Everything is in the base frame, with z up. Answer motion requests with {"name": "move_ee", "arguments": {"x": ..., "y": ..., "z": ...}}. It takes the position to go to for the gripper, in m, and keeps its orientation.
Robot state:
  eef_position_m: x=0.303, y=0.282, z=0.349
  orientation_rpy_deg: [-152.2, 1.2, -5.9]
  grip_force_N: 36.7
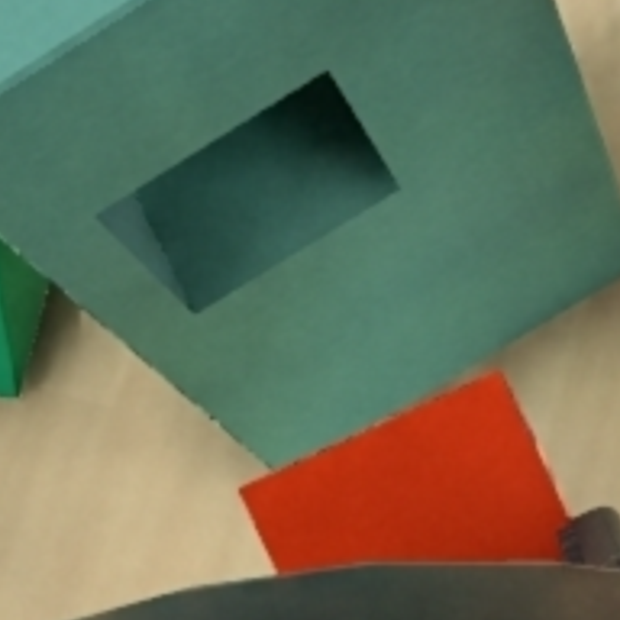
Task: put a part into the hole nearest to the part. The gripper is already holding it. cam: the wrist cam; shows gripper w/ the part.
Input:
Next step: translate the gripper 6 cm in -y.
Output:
{"name": "move_ee", "arguments": {"x": 0.303, "y": 0.222, "z": 0.349}}
